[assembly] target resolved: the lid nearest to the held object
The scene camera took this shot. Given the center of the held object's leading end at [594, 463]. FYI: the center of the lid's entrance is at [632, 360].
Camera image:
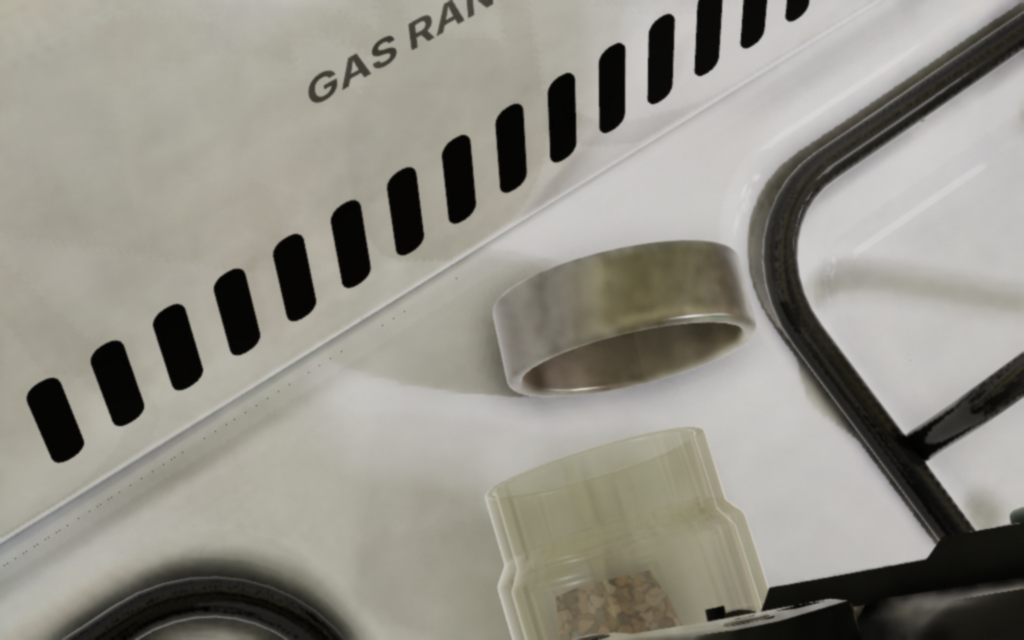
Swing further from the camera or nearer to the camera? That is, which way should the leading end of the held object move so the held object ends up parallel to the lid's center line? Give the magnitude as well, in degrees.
3° further
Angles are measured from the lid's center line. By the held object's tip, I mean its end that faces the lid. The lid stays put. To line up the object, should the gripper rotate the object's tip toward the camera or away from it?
Rotate the tip 3° away from the camera.
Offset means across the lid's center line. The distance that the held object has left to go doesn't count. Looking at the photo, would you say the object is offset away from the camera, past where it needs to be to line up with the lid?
No
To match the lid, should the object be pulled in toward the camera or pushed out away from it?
Pushed out
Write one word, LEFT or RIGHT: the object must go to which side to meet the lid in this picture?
RIGHT
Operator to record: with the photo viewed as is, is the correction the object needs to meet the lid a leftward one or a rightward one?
Rightward
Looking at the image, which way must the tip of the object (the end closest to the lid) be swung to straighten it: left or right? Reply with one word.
right
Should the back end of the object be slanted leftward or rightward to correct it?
It should be slanted leftward.
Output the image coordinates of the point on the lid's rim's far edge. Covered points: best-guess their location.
[636, 383]
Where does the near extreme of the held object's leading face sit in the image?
[589, 447]
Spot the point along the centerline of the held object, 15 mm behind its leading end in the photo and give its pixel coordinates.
[621, 550]
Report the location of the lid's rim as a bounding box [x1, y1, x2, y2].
[521, 323, 743, 393]
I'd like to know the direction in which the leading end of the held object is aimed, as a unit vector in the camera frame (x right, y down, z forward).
[-0.28, -0.93, 0.21]
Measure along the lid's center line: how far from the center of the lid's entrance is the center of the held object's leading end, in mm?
17.0 mm
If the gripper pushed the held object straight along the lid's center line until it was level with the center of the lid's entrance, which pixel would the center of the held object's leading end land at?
[572, 365]
